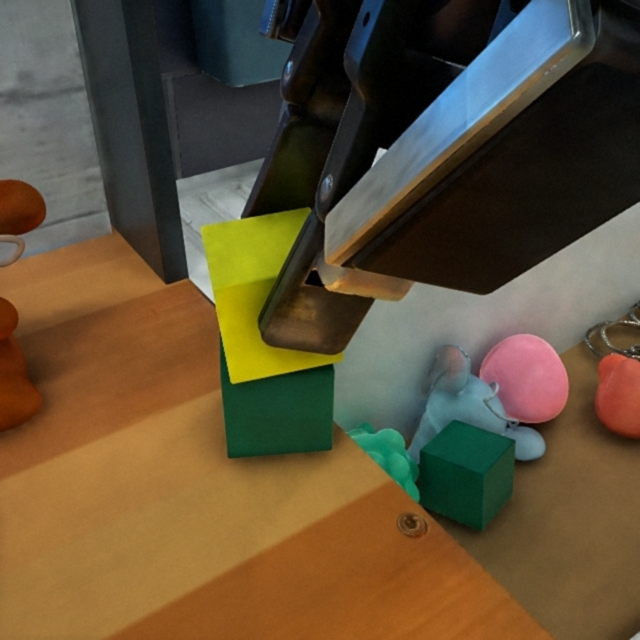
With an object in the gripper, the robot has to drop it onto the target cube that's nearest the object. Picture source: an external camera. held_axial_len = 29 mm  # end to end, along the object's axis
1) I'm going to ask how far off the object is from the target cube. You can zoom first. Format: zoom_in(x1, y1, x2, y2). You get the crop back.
zoom_in(180, 190, 430, 440)
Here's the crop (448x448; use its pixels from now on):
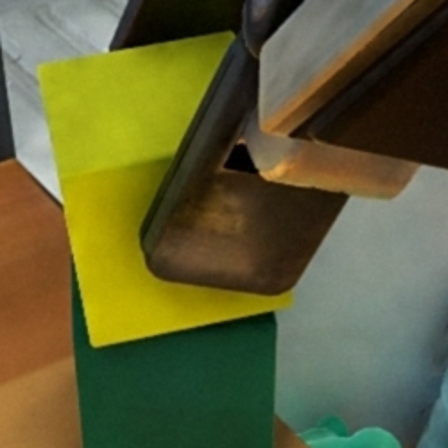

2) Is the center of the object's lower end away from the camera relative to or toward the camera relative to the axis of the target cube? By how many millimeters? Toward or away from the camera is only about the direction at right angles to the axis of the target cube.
1.9 mm toward

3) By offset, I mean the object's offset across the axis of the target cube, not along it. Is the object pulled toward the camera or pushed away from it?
pulled

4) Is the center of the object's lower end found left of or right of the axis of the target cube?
right

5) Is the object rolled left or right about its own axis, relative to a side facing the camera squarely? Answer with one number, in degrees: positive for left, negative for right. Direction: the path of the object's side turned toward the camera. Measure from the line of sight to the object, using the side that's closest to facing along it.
-5.5

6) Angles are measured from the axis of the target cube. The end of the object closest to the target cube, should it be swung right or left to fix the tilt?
It should be swung left.

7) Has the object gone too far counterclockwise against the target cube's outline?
Yes

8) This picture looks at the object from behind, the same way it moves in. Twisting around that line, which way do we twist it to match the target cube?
Clockwise.

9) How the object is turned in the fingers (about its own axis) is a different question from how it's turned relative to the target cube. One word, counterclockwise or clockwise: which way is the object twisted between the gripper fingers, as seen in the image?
counterclockwise

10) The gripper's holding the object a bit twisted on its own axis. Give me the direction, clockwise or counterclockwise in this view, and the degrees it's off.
Counterclockwise, 2.7°

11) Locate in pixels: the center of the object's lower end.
(175, 266)

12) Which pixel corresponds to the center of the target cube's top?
(168, 269)

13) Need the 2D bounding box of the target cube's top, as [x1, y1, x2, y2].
[68, 208, 279, 339]

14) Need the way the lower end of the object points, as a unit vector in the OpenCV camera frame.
[0.07, 0.79, 0.60]

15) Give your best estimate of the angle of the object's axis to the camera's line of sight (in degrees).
51.8

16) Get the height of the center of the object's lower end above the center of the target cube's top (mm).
1.9

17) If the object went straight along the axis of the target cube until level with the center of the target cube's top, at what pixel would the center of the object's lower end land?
(176, 276)

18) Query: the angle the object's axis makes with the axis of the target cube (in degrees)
5.0
